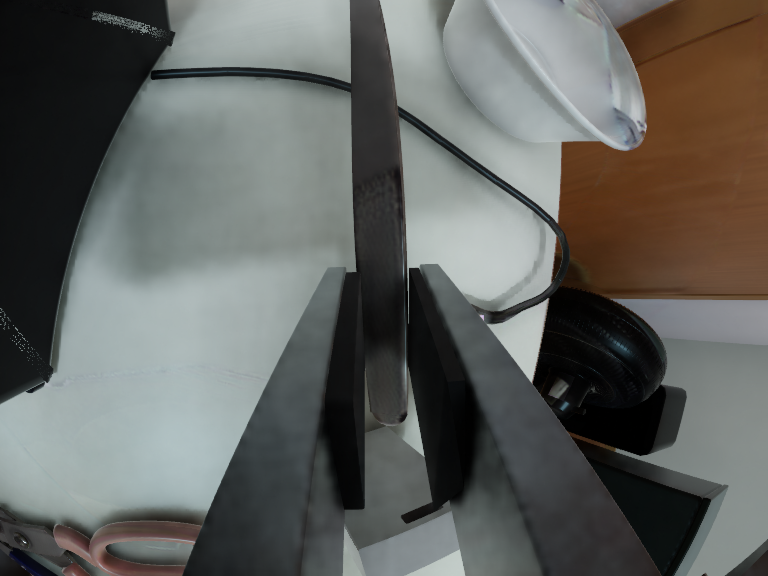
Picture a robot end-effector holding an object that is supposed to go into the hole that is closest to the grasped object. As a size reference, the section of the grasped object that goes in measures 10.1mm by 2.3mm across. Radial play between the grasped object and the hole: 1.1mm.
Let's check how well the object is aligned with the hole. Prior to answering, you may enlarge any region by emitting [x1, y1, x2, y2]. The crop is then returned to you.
[240, 256, 560, 576]
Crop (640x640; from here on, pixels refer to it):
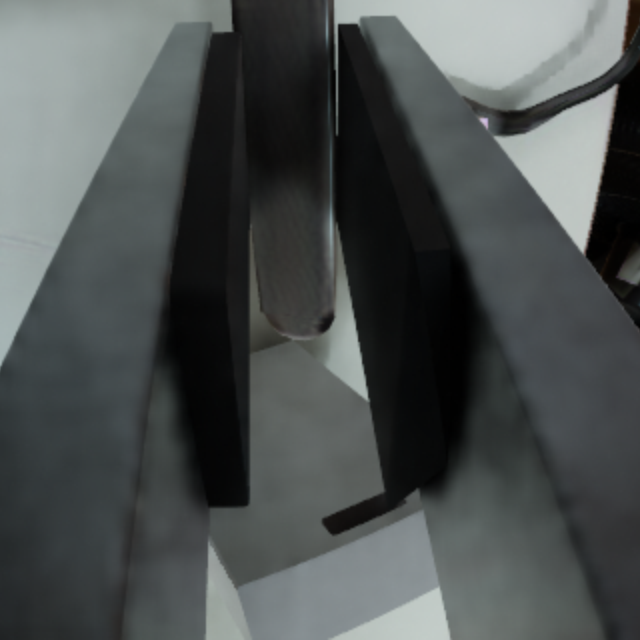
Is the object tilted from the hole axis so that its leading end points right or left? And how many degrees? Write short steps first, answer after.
Leading end at (300, 339)
30 mm back along its center line: (285, 119)
If it were straight, that would be at (265, 114)
The difference has a component of 19.9 px right
At about 8.56 px/mm, that's 19.9 / 8.56 = 2.3 mm
Its rear end leans asin(2.3 / 30) = 4° that way, so its leading end points left
Answer: 4° left
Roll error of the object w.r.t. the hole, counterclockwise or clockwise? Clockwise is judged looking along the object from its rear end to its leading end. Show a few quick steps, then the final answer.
Across its leading end, its midline runs from (275, 338) to (326, 341)
Matched to the hole, that would run from (276, 347) to (324, 332)
So it's rolled about 37° clockwise
Answer: clockwise
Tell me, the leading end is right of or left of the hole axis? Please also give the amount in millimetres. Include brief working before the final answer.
Leading end at (300, 339), hole at (363, 511)
Gap along the axis ≈ 28.7 mm
Pushed straight in, it lands at (328, 504)
Its miss has a component of 34.4 px left
Scale that way ≈ 6.97 px/mm
Offset = 34.4 / 6.97 = 4.9 mm
Answer: 4.9 mm left
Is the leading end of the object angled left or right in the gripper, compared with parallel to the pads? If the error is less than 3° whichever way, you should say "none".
none
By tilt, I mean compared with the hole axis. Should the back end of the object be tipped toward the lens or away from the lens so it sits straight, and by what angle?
Away from the lens, 9°
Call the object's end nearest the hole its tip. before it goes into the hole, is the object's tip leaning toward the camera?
no
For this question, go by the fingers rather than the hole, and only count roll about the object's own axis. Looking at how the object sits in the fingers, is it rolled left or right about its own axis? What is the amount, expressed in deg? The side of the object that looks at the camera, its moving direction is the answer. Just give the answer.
14° left
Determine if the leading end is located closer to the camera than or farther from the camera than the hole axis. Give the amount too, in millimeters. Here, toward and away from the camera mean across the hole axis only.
3.0 mm farther
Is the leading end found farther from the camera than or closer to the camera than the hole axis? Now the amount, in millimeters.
3.0 mm farther
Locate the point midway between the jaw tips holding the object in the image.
(288, 123)
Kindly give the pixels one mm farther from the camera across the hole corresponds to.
4.3
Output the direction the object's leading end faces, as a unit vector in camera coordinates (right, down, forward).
[0.06, 0.98, 0.20]
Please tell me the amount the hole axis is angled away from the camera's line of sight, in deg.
49
